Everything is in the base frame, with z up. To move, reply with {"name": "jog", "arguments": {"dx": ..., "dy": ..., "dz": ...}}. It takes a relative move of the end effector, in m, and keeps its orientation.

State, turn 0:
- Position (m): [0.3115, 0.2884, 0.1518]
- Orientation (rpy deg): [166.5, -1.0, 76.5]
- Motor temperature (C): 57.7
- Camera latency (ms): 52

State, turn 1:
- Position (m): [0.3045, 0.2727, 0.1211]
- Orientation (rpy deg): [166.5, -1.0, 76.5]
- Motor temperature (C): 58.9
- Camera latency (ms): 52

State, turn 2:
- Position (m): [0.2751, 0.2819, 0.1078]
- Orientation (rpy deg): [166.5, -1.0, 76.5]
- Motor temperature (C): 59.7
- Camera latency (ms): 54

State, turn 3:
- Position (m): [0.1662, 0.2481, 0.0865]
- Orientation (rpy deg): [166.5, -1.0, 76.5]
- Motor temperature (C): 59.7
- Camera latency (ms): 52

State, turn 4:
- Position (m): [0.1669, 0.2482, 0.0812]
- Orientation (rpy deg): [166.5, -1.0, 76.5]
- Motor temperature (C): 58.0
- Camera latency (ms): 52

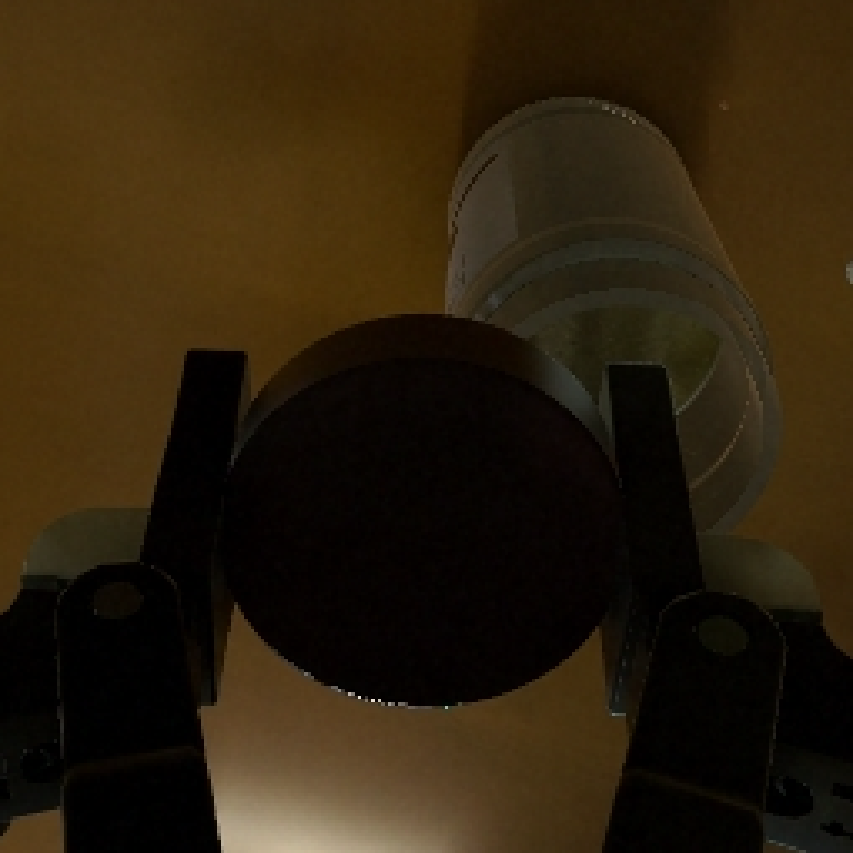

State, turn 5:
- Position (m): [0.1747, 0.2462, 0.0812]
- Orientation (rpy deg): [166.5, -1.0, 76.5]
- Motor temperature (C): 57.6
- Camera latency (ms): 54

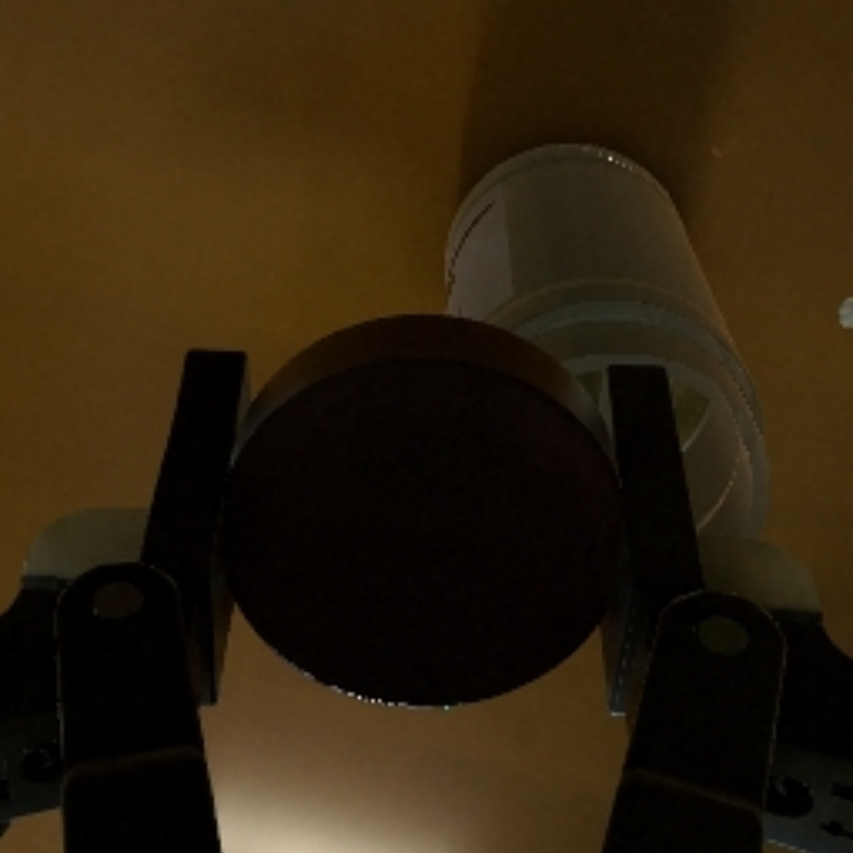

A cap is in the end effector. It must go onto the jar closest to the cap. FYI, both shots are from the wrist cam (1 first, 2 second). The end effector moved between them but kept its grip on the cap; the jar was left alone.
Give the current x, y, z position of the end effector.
[0.1747, 0.2462, 0.0812]

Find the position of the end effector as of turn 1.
[0.3045, 0.2727, 0.1211]

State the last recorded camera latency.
54 ms
